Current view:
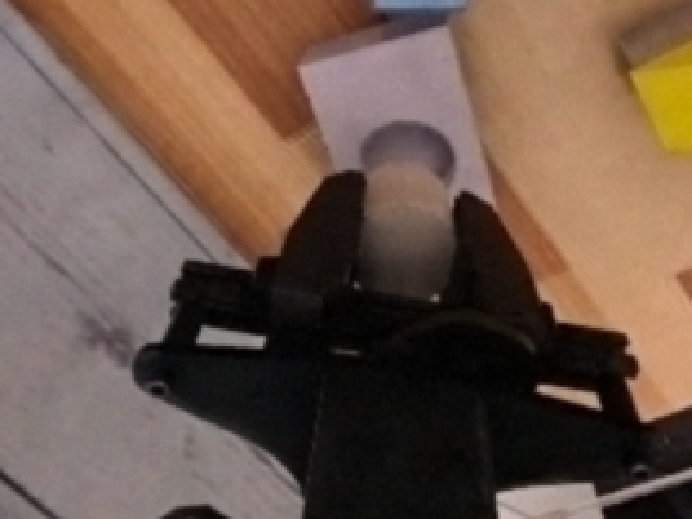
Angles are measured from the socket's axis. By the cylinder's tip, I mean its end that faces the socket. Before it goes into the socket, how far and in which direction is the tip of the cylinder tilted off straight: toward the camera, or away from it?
6° away from the camera
